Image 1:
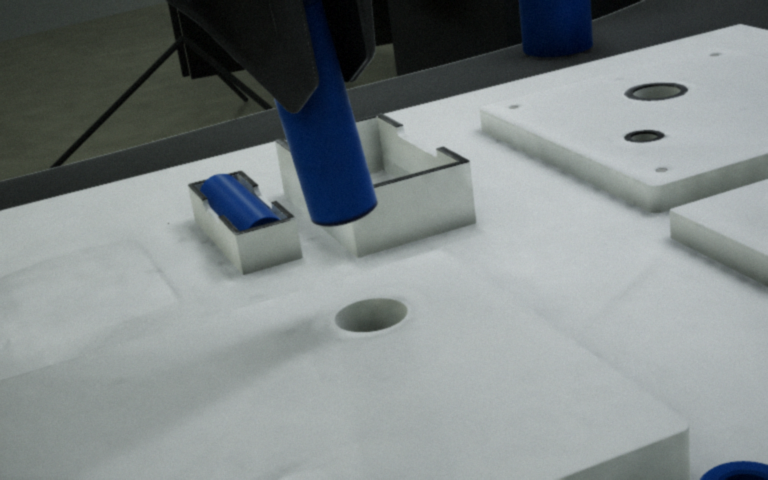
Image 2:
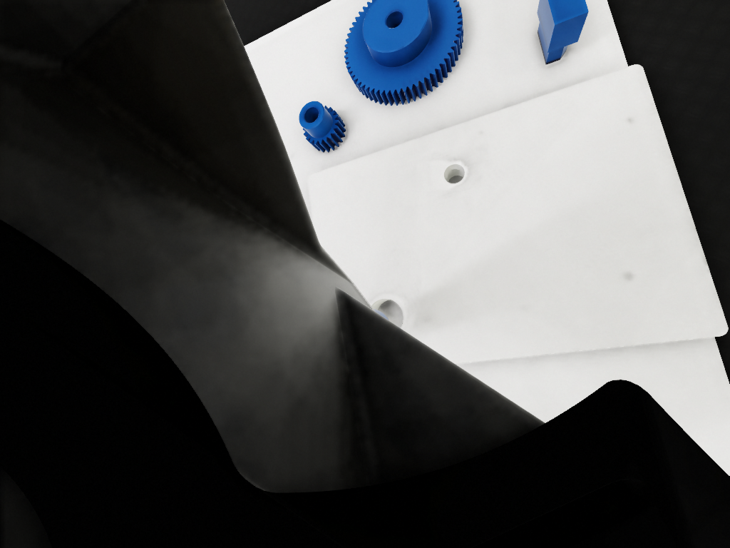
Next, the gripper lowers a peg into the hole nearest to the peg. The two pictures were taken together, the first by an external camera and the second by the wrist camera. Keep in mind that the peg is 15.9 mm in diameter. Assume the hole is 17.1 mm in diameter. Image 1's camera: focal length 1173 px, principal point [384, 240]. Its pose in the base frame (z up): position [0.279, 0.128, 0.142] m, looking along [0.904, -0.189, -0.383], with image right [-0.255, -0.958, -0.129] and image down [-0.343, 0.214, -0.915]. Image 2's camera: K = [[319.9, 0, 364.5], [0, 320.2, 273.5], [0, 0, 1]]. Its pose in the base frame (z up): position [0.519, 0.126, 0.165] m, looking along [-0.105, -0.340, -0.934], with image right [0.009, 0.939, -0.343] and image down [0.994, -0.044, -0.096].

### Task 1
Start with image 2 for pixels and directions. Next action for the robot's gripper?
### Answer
Tilt the peg's back end 2 deg up in the image and 7 deg away from the camera, pivoting on its leading end. Move the peg 4.1 mm up in the image and 1.2 mm away from the camera. Then slide it straight in.
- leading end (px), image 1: [344, 212]
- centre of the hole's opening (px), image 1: [371, 314]
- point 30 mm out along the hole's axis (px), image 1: [353, 196]
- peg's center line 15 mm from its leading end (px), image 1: [327, 152]
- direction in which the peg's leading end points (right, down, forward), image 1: [0.25, 0.89, 0.38]
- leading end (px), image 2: [371, 329]
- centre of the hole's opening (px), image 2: [385, 317]
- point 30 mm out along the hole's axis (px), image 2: [362, 319]
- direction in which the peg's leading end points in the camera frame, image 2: [0.23, 0.08, 0.97]
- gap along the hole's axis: 25.1 mm
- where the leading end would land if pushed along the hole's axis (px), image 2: [388, 325]
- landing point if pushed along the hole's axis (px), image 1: [359, 309]
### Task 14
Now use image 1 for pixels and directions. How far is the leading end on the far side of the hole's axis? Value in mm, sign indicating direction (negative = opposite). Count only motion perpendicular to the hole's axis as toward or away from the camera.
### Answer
+3.5
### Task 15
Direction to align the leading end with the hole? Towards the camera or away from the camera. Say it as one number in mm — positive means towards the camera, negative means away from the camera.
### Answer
+3.5
